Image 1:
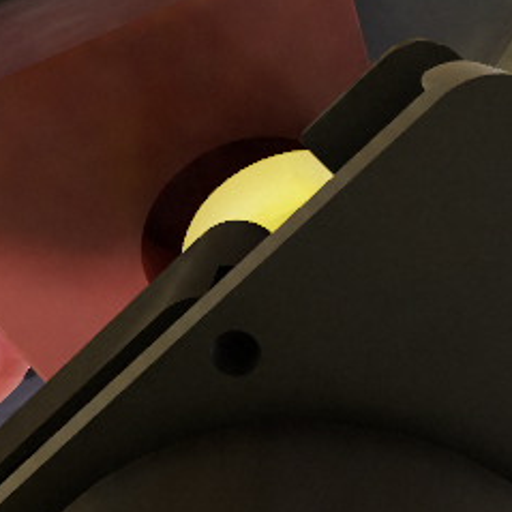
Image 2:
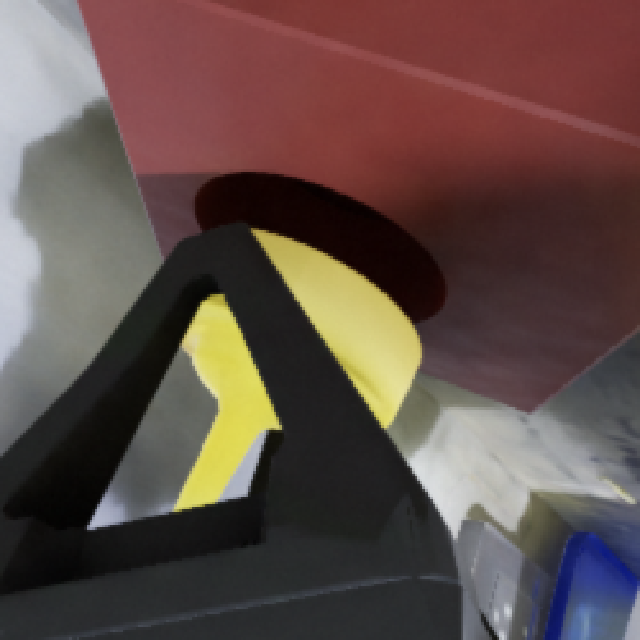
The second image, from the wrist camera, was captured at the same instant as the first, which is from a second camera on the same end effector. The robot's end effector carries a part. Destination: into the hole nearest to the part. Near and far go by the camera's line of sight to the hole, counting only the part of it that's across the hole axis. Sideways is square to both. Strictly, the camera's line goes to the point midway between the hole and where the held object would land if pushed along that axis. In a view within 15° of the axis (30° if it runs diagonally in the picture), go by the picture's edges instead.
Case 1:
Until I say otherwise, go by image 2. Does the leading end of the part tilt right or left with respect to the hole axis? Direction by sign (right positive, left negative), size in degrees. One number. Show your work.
Leading end at [303, 307]
30 mm back along its center line: [237, 425]
If it were straight, that would be at [247, 432]
The difference has a component of 12.0 px left
At about 4.94 px/mm, that's 12.0 / 4.94 = 2.4 mm
Its rear end leans asin(2.4 / 30) = 5° that way, so its leading end points right
Final answer: +5
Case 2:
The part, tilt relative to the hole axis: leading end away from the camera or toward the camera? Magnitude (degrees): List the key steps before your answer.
If it were straight, the part would be seen about 67° from end-on
It's seen about 66° from end-on
Its rear end leans 67 - 66 = 1° toward the camera, so its leading end points away from the camera
Final answer: 1° away
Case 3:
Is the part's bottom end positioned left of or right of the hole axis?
right
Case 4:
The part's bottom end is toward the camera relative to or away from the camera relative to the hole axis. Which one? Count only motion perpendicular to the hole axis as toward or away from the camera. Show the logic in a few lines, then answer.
Image 2: leading end at [303, 307], hole at [315, 258]
Image 1: leading end at [290, 244], hole at [254, 239]
Let g be the gap along the axis, d the offset away from image 2's camera, and s the offset to the right in image 2
s ≈ 2.0 mm
In image 2 it looks 11.2 mm out along the axis: 0.89 g + 0.46 d = 11.2
In image 1 it looks 7.0 mm across the axis (right is positive): 0.98 d + 0.18 s = 7.0
Solving: g = 9.1 mm, d = 6.8 mm
Final answer: away
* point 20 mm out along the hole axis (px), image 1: [281, 289]
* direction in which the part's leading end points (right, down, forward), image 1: [-0.37, -0.55, 0.75]
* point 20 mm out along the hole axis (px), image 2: [279, 336]
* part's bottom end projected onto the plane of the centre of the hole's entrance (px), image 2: [317, 273]
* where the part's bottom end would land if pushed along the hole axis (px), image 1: [277, 224]
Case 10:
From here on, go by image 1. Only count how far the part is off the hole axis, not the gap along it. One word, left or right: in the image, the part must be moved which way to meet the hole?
left
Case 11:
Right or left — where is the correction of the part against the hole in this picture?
Left
